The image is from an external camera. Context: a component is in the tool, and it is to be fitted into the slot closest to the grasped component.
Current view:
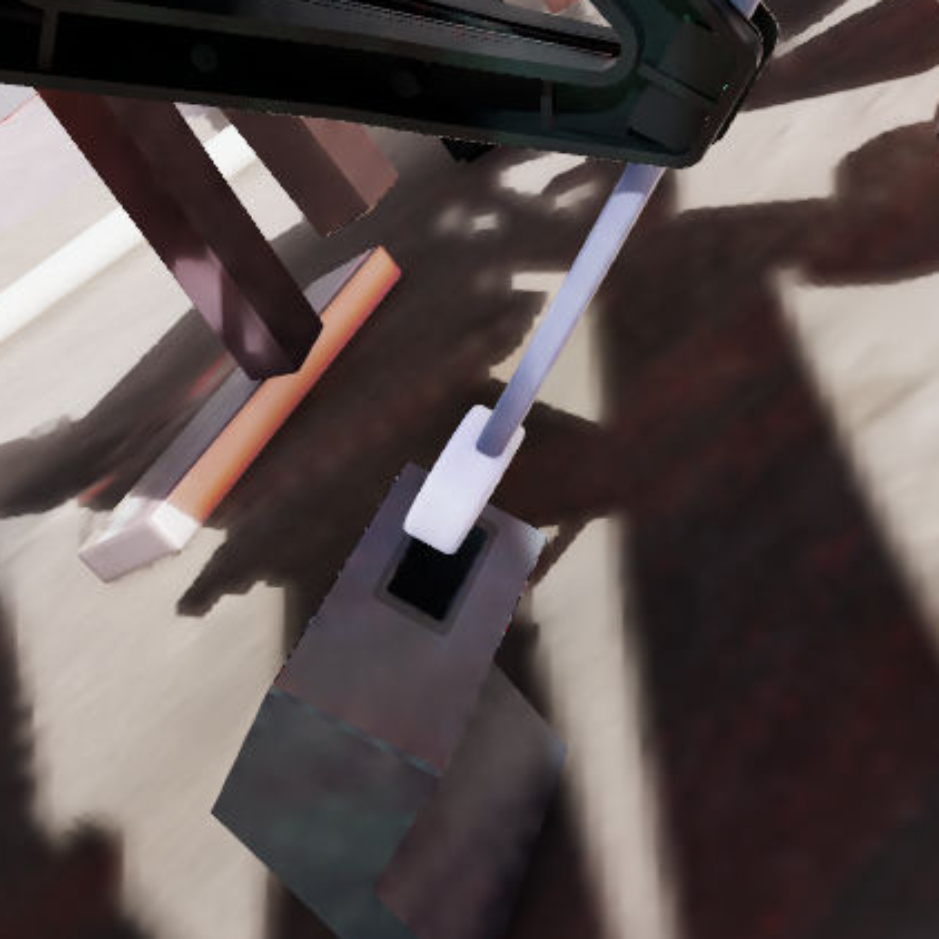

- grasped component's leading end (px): (434, 534)
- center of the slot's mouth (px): (438, 559)
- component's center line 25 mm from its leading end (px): (521, 377)
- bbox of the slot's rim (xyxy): [381, 500, 490, 623]
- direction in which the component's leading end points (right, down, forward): [-0.48, 0.70, 0.53]
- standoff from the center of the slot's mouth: 3.4 mm
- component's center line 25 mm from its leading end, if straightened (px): (511, 387)
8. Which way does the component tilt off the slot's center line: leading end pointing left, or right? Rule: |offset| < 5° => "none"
none
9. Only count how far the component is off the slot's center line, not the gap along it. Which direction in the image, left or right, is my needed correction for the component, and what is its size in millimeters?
Right, 1.9 mm
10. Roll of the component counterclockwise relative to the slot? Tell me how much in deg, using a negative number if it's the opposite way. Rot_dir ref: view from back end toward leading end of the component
-3
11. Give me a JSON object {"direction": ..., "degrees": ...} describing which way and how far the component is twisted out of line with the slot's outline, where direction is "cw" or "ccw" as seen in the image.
{"direction": "cw", "degrees": 3}
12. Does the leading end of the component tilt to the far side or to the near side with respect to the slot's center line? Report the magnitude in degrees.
near side, 7°
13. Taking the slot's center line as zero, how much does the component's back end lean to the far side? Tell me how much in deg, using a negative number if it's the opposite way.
7
